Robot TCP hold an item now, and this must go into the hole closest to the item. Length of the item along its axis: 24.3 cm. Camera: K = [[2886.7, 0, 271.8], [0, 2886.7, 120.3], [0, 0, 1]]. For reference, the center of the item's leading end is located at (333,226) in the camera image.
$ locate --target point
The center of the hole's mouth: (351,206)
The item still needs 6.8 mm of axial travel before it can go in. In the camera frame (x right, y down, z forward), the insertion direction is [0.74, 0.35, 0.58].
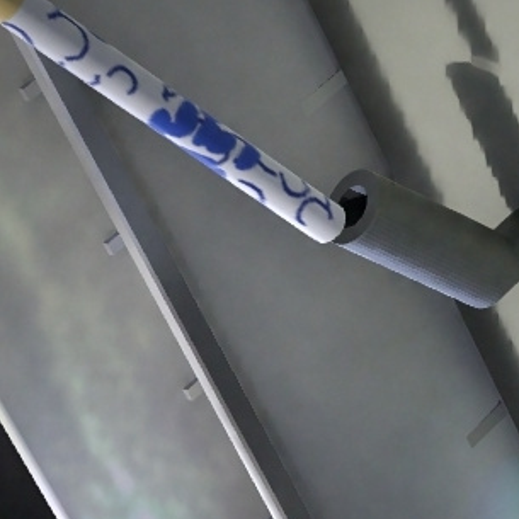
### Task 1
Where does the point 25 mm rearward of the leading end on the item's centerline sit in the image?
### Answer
(231,156)

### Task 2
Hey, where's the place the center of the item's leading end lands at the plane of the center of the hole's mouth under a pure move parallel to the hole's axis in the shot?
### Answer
(361,240)

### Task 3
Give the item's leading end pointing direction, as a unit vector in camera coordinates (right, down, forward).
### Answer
[0.68, 0.48, 0.55]

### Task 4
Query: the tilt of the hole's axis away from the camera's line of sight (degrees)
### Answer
53

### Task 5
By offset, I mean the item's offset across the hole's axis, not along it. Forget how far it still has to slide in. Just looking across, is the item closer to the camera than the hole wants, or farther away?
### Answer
closer

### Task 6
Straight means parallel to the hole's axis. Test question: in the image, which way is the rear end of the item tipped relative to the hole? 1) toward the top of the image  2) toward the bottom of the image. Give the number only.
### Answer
1

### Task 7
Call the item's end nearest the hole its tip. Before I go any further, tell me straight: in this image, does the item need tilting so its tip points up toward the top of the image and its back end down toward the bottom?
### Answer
Yes

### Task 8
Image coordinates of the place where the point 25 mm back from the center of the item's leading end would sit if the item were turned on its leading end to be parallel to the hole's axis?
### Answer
(223,176)

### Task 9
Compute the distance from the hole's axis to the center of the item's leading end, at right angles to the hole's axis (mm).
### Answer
7.9

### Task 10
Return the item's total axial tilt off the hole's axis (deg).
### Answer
8
